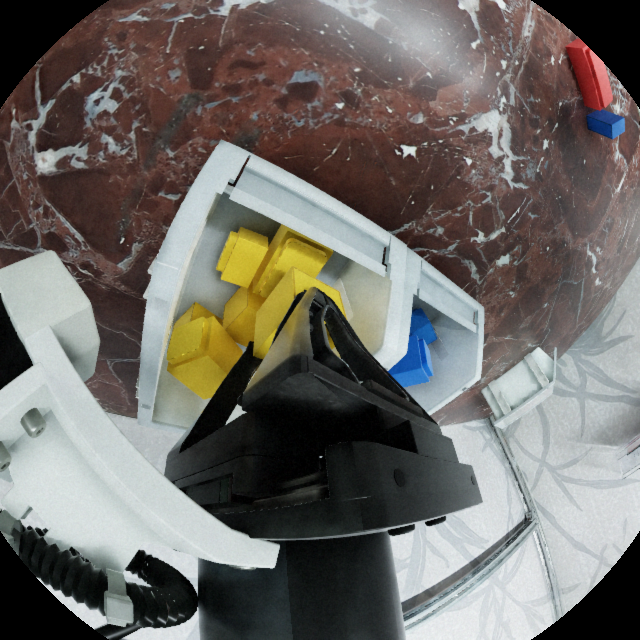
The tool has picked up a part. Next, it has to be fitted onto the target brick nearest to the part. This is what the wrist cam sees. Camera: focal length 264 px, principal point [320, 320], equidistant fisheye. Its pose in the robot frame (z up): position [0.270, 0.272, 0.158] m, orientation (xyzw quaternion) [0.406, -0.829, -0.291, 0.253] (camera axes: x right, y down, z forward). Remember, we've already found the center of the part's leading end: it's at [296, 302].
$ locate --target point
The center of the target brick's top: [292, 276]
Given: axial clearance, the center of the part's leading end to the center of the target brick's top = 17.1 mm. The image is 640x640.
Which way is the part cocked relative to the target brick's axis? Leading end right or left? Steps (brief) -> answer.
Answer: Leading end at [296, 302]
10 mm back along its center line: [297, 314]
If it were straight, that would be at [299, 314]
The difference has a component of 1.4 px left
At about 1.86 px/mm, that's 1.4 / 1.86 = 0.8 mm
Its rear end leans asin(0.8 / 10) = 5° that way, so its leading end points right
So: right
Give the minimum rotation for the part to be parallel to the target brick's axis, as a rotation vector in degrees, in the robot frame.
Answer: [4, -2, 0]
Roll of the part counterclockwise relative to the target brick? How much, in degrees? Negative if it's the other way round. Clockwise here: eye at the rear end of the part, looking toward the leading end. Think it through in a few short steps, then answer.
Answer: Across its leading end, its midline runs from [272, 290] to [319, 313]
Matched to the target brick, that would run from [271, 292] to [320, 311]
So it's rolled about 5° clockwise
So: -5
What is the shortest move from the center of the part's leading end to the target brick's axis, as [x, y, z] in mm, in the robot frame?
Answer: [4.9, -2.8, 0.0]
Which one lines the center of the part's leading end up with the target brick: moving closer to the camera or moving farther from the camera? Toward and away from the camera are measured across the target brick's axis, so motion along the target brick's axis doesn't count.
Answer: closer
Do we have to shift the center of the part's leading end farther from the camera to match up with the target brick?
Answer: no
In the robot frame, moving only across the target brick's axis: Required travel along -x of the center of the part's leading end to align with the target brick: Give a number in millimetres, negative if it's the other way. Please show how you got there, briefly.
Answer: Move right ≈ 0.1 mm, along [-0.48, -0.88, 0.00]
Move farther from the camera ≈ -5.7 mm, along [-0.88, 0.48, 0.00]
x: 0.1 × -0.48 + -5.7 × -0.88 = 5.0 mm
So: -5.0
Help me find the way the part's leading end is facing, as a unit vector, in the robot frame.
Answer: [-0.04, -0.06, -1.00]
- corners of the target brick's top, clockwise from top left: [289, 239], [330, 257], [294, 308], [257, 295]
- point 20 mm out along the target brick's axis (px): [296, 297]
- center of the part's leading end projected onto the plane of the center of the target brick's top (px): [293, 284]
